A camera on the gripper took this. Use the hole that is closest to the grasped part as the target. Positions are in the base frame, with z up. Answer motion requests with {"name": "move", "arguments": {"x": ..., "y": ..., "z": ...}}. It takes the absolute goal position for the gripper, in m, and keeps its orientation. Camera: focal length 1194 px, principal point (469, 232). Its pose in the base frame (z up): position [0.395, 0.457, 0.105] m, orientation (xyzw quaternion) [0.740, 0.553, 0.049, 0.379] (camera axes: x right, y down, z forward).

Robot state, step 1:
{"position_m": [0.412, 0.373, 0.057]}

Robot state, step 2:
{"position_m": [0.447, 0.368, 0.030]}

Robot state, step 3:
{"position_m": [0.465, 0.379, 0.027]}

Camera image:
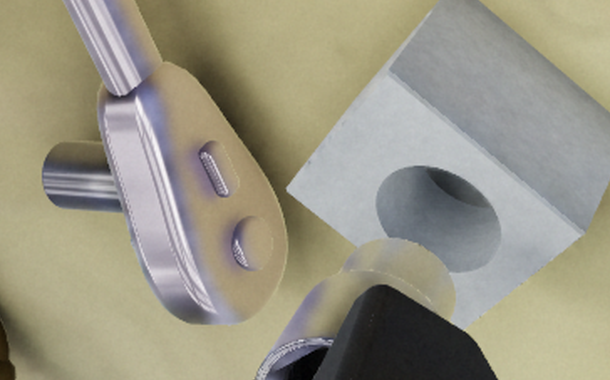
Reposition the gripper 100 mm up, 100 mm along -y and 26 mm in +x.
{"name": "move", "arguments": {"x": 0.491, "y": 0.279, "z": 0.127}}
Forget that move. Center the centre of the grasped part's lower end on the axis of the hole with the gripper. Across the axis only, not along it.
{"name": "move", "arguments": {"x": 0.469, "y": 0.375, "z": 0.027}}
